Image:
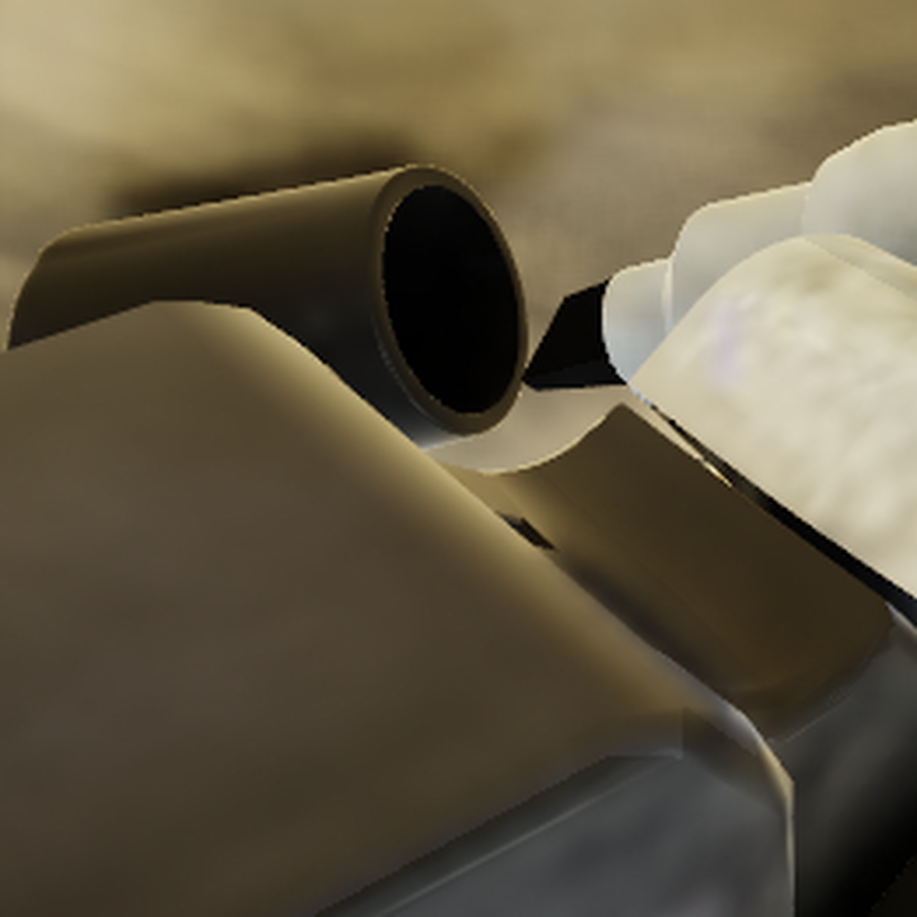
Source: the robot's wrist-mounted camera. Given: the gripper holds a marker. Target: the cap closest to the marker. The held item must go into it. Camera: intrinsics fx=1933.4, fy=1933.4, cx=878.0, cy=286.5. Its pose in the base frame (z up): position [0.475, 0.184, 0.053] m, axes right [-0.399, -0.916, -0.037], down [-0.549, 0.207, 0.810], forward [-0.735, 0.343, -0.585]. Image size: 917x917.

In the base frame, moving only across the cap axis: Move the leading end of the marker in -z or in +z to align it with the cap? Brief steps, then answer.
Move down in the image ≈ -4.4 mm, along [-0.64, 0.00, 0.77]
Move away from the camera ≈ -1.7 mm, along [-0.77, 0.00, -0.64]
z: -4.4 × 0.77 + -1.7 × -0.64 = -2.3 mm
Final answer: -z

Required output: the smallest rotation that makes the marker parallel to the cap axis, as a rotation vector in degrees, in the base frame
[4, 0, -1]

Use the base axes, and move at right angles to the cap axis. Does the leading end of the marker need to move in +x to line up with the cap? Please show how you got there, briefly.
Move down in the image ≈ -4.4 mm, along [-0.64, 0.00, 0.77]
Move away from the camera ≈ -1.7 mm, along [-0.77, 0.00, -0.64]
x: -4.4 × -0.64 + -1.7 × -0.77 = 4.1 mm
Final answer: yes

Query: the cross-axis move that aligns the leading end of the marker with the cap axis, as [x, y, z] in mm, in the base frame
[4.1, 0.0, -2.2]

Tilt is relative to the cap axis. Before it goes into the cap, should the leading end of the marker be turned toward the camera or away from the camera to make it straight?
toward

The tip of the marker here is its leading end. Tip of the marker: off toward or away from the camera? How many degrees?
Away, 3°

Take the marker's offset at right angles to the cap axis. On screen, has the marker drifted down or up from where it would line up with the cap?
Down

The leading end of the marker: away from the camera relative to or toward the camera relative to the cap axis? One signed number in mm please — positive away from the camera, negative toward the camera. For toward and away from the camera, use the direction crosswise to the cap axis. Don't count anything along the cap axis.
+1.7

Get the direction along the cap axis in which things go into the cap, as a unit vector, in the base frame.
[0.00, 1.00, 0.00]

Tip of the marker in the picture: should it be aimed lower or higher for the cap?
lower

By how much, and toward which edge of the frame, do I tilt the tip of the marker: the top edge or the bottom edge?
3° toward the bottom edge

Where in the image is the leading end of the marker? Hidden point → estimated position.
(530, 361)

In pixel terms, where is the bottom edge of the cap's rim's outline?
(481, 413)

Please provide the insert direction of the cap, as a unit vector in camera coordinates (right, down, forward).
[-0.92, 0.21, 0.34]

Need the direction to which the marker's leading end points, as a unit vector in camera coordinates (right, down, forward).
[-0.91, 0.15, 0.40]

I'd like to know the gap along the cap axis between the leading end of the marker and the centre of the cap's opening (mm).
2.8 mm

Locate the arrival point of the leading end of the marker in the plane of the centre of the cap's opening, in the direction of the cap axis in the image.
(488, 370)
